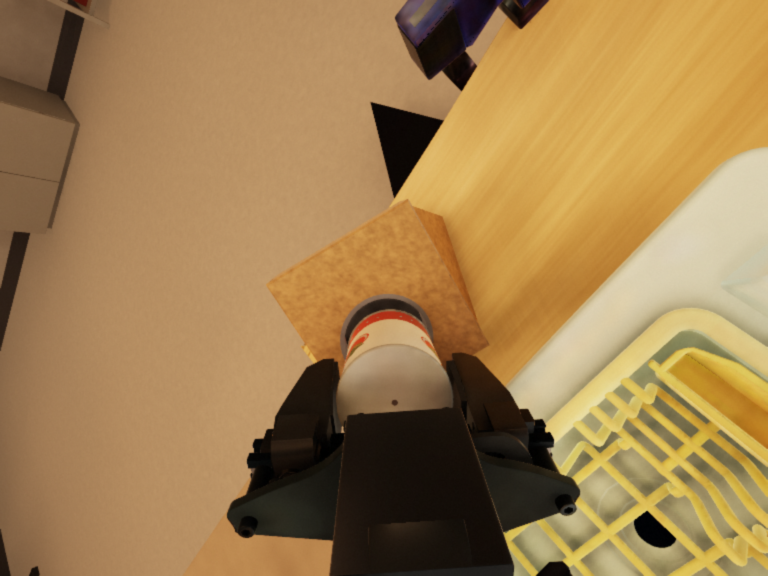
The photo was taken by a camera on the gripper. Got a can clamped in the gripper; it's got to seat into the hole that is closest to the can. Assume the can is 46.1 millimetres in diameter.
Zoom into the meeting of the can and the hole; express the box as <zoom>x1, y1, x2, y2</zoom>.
<zoom>300, 250, 490, 440</zoom>
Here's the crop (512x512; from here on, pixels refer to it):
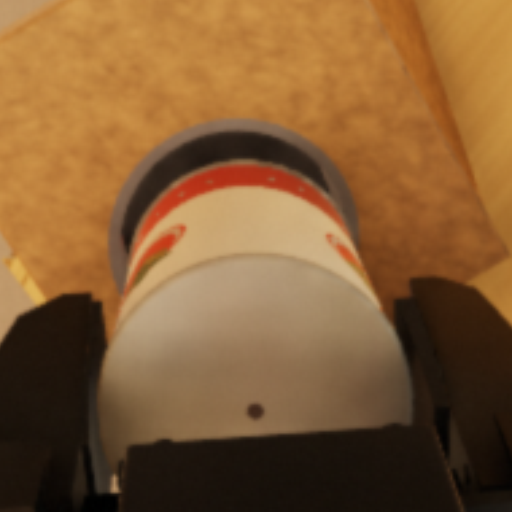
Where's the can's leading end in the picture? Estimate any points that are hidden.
(243, 272)
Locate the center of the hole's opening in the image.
(235, 242)
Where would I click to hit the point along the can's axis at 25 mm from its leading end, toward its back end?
(247, 320)
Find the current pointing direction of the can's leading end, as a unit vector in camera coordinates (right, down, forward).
[-0.01, -0.18, 0.98]
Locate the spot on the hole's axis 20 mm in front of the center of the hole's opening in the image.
(245, 274)
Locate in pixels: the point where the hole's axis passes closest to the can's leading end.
(240, 257)
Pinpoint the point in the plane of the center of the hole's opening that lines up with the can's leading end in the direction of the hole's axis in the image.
(238, 256)
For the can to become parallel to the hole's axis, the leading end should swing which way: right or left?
Left
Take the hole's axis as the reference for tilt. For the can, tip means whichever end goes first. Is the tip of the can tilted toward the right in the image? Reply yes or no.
yes
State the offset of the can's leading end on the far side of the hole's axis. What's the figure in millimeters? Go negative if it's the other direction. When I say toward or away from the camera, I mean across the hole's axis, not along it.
3.2
